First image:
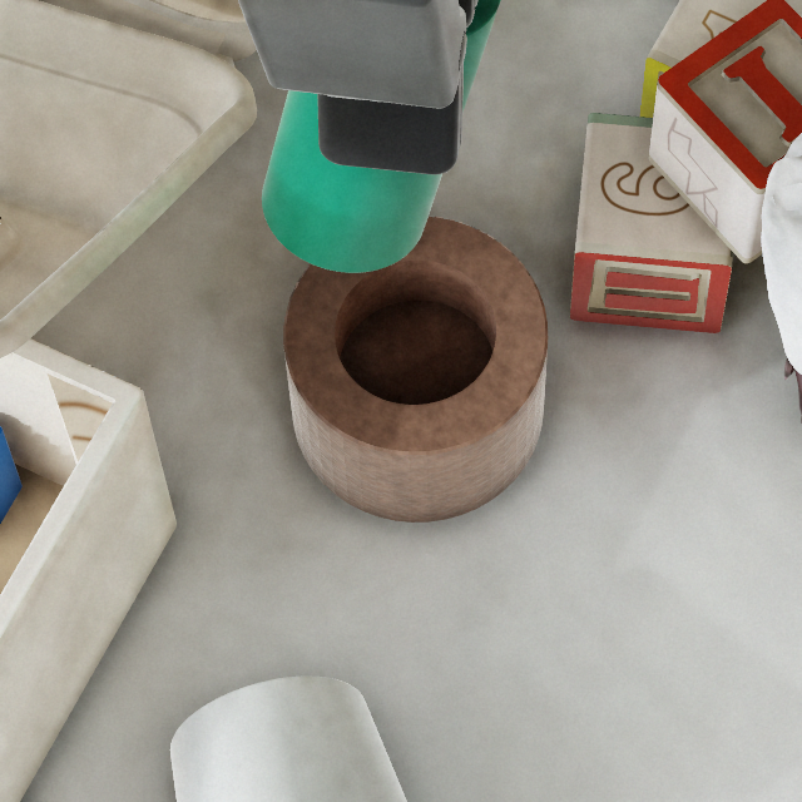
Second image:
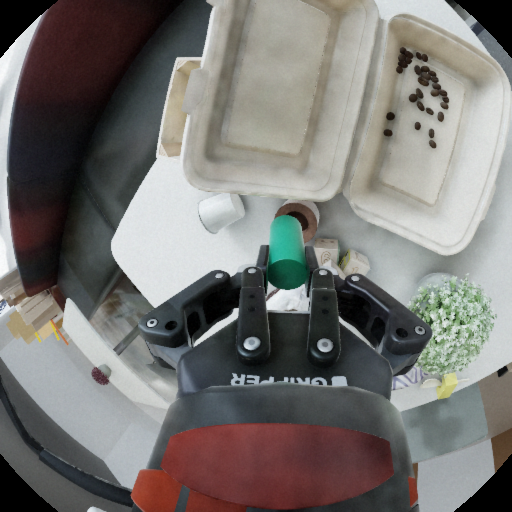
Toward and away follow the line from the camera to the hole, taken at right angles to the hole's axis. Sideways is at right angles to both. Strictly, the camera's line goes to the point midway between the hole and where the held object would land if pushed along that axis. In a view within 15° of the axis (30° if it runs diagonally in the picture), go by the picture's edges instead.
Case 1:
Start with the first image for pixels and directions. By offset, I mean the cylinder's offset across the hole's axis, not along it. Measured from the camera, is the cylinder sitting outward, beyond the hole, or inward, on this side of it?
Outward
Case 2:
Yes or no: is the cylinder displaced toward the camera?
No
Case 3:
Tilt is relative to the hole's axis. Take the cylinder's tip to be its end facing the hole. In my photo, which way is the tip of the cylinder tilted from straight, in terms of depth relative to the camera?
Toward the camera
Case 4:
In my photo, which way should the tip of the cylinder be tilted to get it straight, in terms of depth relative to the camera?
Away from the camera
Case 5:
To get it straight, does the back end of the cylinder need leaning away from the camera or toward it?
Toward the camera
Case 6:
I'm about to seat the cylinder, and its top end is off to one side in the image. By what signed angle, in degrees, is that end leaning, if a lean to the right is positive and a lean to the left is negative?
12.2°
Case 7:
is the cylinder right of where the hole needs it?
no
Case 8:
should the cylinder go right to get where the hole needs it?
yes
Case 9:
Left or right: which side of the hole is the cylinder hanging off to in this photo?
left
